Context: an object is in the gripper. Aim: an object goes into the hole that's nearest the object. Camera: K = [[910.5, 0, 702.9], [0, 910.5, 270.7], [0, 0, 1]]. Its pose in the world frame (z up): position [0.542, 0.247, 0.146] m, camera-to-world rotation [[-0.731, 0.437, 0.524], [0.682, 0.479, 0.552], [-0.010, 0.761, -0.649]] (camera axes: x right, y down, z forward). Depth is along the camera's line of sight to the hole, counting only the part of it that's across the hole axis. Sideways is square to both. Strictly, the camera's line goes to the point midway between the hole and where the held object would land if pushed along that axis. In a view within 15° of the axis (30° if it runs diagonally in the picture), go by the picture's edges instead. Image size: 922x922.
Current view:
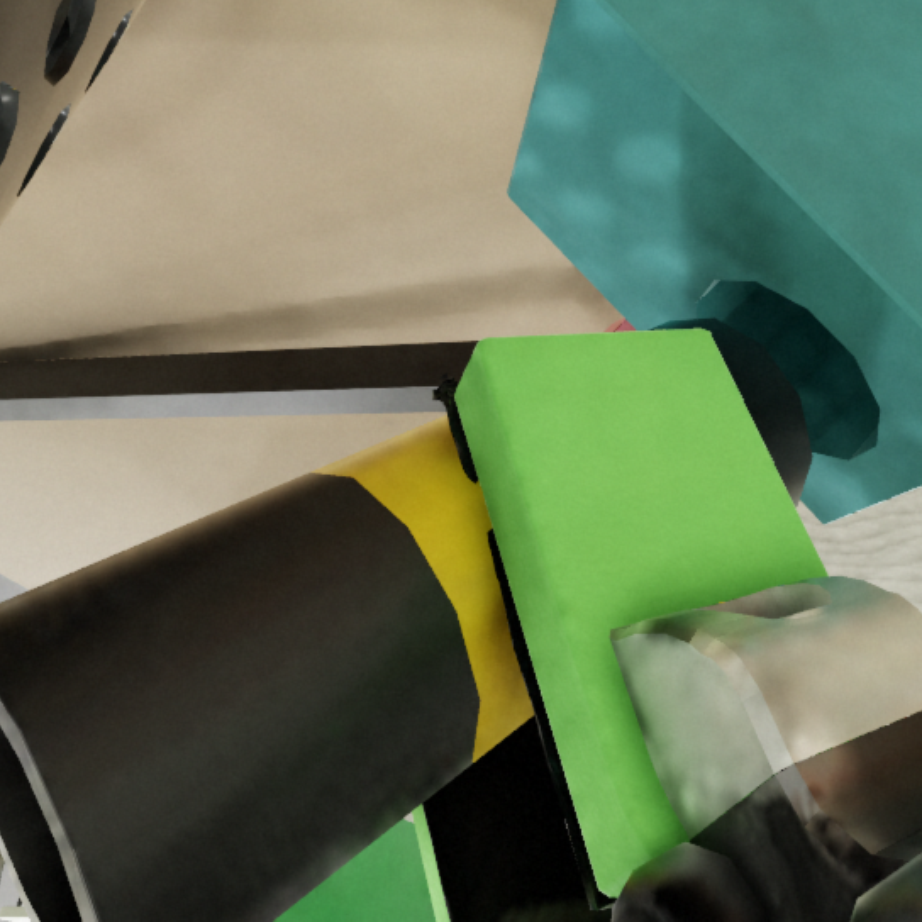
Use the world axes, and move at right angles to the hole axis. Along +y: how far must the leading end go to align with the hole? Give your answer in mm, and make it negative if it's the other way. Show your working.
Move right ≈ 1.3 mm, along [-0.29, 0.74, 0.60]
Move farther from the camera ≈ -4.7 mm, along [0.84, 0.50, -0.21]
y: 1.3 × 0.74 + -4.7 × 0.5 = -1.4 mm
So: -1.4
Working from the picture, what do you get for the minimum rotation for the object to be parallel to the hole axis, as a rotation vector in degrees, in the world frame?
[-15, 11, 16]
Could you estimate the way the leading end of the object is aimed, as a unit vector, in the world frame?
[-0.15, 0.73, -0.67]
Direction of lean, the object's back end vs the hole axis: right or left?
left
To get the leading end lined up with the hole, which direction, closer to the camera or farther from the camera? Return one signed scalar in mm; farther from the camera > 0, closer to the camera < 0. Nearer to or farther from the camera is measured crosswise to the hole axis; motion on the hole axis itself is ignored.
-4.7
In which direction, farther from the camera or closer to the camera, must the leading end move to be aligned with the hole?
closer
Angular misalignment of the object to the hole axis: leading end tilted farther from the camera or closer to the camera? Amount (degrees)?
farther, 22°
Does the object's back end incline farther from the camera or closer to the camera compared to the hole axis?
closer
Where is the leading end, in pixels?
[716, 423]
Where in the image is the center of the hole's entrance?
[782, 371]
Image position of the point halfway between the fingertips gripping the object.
[524, 474]
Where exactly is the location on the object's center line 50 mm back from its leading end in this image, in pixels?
[327, 653]
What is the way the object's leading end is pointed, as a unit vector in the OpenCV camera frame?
[0.61, -0.23, 0.76]
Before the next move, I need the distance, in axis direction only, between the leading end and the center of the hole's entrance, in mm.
8.7 mm
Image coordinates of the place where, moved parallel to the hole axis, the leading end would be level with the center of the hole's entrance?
[761, 377]
